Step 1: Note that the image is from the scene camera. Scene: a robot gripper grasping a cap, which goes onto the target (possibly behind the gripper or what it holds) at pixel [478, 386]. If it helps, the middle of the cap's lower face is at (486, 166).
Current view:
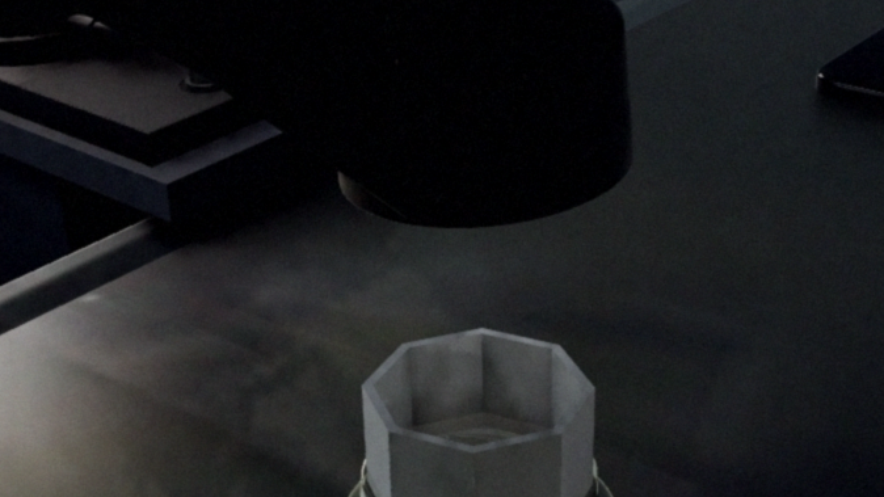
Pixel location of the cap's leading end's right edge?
(634, 153)

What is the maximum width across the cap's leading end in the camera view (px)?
295 px

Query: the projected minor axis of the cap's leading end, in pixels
114 px

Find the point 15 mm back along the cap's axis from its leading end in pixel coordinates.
(474, 52)

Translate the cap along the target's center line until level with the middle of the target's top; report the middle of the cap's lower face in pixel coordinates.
(490, 391)

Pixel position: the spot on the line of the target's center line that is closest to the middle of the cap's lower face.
(473, 162)

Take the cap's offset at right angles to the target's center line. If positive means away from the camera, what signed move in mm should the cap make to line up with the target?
+1.4 mm

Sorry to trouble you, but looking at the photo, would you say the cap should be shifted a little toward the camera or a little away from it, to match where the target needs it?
away

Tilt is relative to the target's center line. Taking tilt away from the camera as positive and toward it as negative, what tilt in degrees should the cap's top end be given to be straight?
-2°

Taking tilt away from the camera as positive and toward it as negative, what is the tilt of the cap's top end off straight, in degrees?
+2°

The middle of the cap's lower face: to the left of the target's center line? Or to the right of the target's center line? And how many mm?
right, 1.6 mm

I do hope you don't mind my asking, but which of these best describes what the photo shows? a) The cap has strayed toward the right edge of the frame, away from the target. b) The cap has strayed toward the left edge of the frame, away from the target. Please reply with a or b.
a

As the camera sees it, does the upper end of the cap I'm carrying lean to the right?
No

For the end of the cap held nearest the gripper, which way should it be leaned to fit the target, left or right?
right

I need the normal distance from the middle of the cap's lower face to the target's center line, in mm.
2.2 mm
